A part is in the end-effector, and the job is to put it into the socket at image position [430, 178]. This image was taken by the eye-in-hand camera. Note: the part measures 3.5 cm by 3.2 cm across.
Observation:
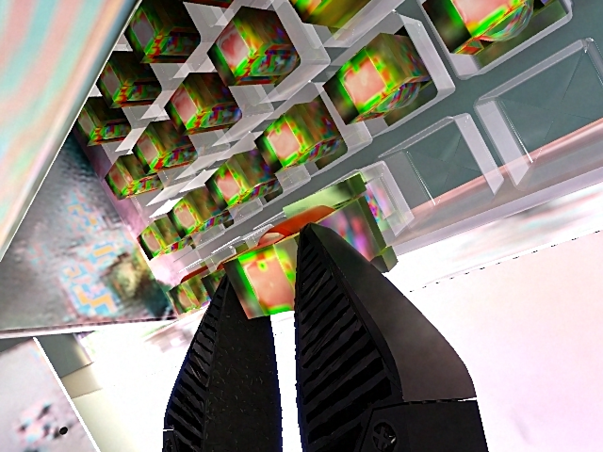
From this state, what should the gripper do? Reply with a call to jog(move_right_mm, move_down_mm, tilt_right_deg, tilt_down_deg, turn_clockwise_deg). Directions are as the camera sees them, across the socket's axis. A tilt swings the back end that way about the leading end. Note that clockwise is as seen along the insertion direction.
jog(17.4, -12.6, -1, 0, -5)
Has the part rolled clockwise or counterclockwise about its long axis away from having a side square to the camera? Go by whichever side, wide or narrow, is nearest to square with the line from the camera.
Clockwise
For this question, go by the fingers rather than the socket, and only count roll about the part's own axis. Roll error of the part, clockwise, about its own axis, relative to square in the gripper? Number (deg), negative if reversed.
6.6
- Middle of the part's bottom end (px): (349, 226)
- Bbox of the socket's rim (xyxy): [371, 113, 497, 235]
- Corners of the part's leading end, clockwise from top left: (309, 200), (360, 178), (394, 253), (339, 268)
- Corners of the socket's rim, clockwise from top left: (371, 159), (451, 113), (497, 201), (412, 235)
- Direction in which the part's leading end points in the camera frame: [0.55, -0.31, 0.77]
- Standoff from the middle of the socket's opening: 41 mm
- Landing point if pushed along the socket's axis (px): (390, 199)
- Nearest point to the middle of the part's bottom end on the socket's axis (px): (394, 204)
